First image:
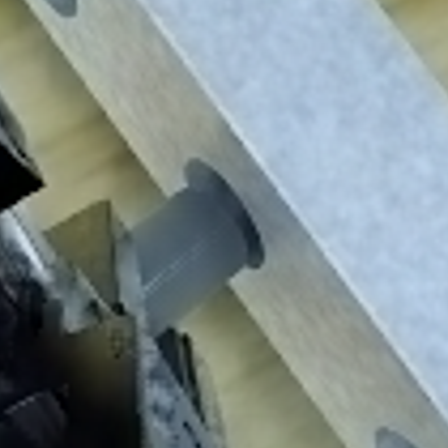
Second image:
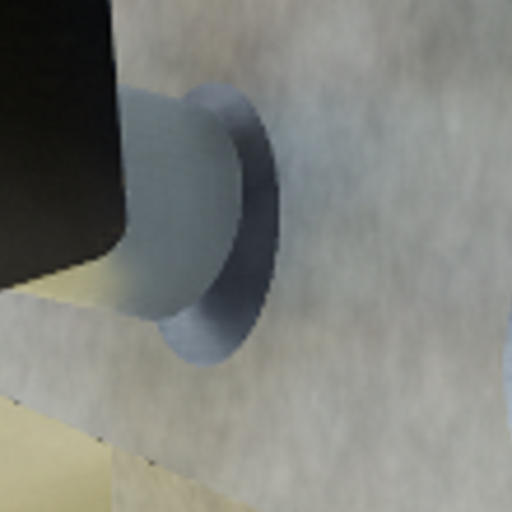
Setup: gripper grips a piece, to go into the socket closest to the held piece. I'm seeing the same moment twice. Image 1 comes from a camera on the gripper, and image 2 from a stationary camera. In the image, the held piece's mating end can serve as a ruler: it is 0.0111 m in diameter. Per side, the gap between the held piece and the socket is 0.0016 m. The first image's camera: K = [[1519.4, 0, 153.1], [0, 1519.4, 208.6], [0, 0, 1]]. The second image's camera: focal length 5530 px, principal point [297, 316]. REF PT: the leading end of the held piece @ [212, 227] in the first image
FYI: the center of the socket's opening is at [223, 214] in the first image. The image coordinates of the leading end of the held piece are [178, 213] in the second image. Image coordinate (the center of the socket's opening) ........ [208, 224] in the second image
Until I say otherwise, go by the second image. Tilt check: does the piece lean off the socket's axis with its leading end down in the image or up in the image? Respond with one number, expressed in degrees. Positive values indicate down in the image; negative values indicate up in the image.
8

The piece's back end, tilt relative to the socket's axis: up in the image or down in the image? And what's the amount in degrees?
up, 8°

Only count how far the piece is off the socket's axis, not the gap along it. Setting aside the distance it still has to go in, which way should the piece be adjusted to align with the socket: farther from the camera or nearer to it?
Farther

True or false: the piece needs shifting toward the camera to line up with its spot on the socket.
False

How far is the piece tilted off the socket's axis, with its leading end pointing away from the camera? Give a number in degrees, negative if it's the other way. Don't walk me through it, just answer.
8

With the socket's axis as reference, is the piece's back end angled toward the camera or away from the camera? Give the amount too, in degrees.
toward, 8°
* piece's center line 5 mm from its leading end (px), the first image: [181, 253]
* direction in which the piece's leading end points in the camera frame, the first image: [0.70, -0.55, 0.46]
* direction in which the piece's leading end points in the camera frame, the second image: [0.77, 0.18, 0.61]
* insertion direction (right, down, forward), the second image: [0.86, 0.04, 0.50]
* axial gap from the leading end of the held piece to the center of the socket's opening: 2 mm
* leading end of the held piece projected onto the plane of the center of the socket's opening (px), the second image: [215, 215]
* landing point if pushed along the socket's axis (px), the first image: [228, 217]

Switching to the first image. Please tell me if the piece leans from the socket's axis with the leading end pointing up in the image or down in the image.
up
